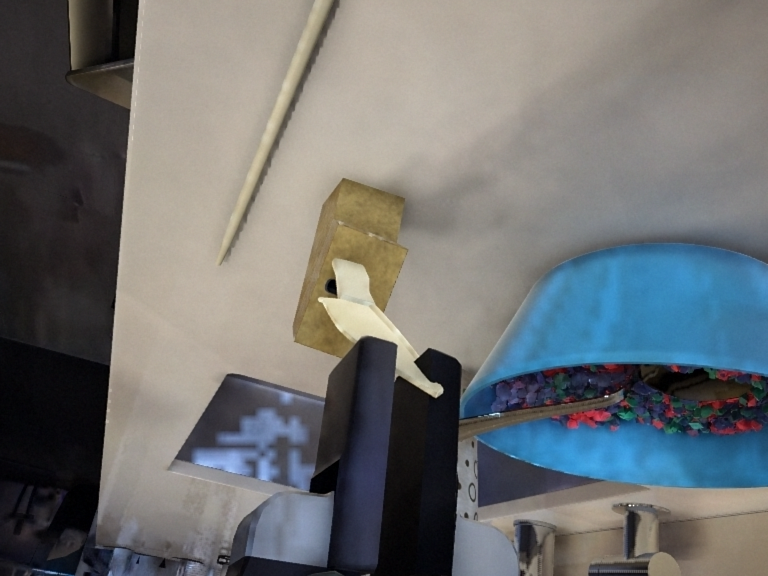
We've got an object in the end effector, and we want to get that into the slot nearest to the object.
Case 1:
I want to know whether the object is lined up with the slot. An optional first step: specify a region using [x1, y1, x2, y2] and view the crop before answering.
[260, 200, 390, 330]
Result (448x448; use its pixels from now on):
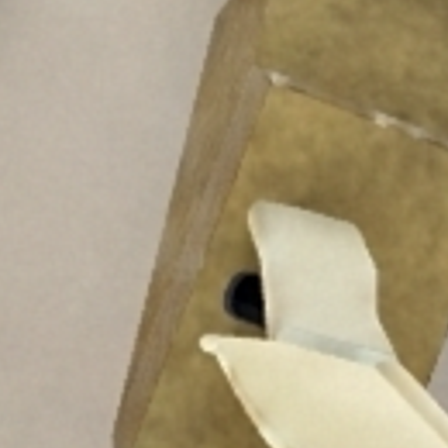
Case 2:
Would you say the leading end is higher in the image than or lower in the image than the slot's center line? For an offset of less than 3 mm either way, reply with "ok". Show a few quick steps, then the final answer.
Leading end at [302, 223], slot at [293, 313]
Gap along the axis ≈ 2.1 mm
Pushed straight in, it lands at [300, 221]
Its miss has a component of 92.1 px up in the image
Scale that way ≈ 9.3 px/mm
Offset = 92.1 / 9.3 = 9.9 mm
Final answer: Higher
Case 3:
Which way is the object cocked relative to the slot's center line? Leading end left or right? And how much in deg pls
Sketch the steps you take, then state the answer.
Leading end at [302, 223]
50 mm back along its center line: [345, 301]
If it were straight, that would be at [352, 291]
The difference has a component of 6.9 px left
At about 11.62 px/mm, that's 6.9 / 11.62 = 0.6 mm
Its back end leans asin(0.6 / 50) = 1° that way, so its leading end points right
Final answer: Right, 1 deg
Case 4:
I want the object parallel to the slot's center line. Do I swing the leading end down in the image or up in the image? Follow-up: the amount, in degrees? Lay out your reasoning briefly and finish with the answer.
Leading end at [302, 223]
50 mm back along its center line: [345, 301]
If it were straight, that would be at [352, 291]
The difference has a component of 10.1 px down in the image
At about 11.55 px/mm, that's 10.1 / 11.55 = 0.9 mm
Its back end leans asin(0.9 / 50) = 1° that way, so its leading end points up in the image
Final answer: Down, 1 deg
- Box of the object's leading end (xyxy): [255, 202, 347, 243]
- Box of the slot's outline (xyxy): [231, 275, 354, 351]
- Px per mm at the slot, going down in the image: 9.2
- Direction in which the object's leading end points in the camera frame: [-0.12, -0.17, 0.98]
